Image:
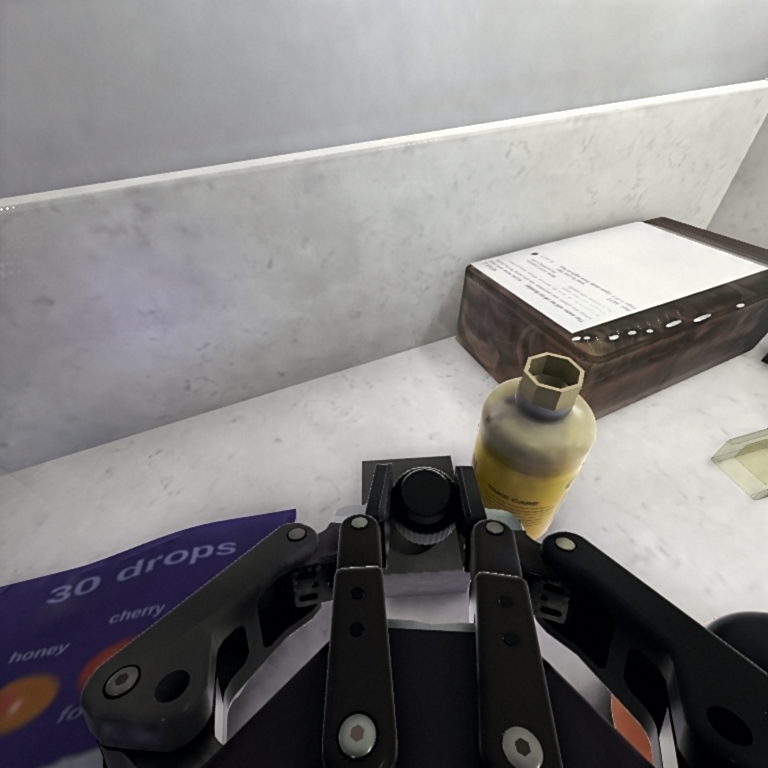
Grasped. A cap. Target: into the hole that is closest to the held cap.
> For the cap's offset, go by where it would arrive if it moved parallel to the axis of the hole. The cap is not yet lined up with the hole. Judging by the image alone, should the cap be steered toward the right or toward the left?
Toward the left
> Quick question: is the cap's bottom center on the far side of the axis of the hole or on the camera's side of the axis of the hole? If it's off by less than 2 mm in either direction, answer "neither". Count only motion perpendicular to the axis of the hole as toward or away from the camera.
camera's side
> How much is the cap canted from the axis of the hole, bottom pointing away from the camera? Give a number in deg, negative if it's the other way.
8
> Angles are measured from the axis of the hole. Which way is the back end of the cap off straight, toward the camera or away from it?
Toward the camera, by 8°.
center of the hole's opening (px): (409, 523)
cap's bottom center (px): (424, 510)
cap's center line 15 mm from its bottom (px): (425, 496)
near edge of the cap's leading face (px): (424, 545)
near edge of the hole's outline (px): (408, 555)
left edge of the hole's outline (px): (378, 521)
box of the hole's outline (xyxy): [378, 495, 441, 554]
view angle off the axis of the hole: 26°
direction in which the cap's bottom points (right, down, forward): [0.07, 0.61, 0.79]
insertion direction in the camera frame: [0.05, 0.72, 0.69]
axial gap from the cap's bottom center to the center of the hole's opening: 26 mm
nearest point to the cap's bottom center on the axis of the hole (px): (409, 494)
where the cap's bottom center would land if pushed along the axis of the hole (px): (423, 538)
